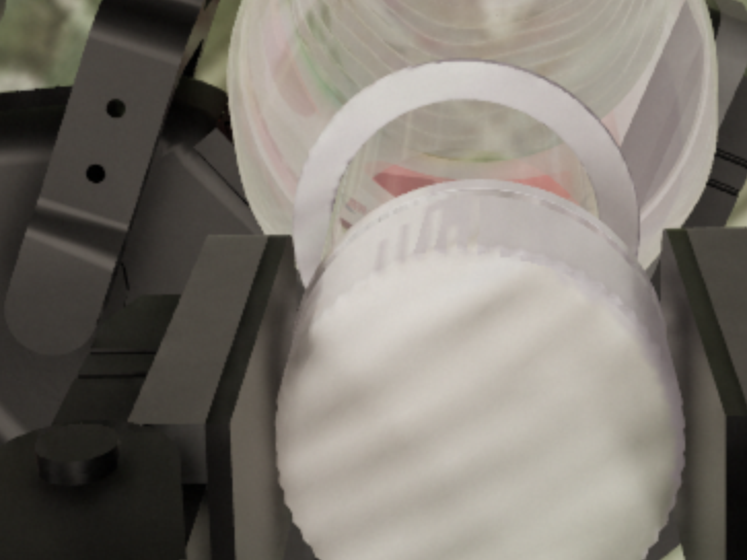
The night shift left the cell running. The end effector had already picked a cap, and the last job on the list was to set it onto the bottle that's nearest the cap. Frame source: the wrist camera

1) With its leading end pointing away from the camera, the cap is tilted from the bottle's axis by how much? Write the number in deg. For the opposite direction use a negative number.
0
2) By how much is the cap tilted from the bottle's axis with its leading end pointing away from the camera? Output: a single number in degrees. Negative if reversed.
0
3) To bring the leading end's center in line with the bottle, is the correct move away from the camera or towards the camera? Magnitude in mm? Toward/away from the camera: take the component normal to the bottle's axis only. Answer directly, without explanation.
2 mm towards
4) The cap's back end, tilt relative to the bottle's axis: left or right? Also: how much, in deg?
0°
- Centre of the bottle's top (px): (465, 230)
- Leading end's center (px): (480, 359)
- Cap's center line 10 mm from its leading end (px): (479, 413)
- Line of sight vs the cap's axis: 24°
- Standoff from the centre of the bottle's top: 24 mm
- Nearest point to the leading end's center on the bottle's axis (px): (461, 331)
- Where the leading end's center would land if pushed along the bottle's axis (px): (482, 255)
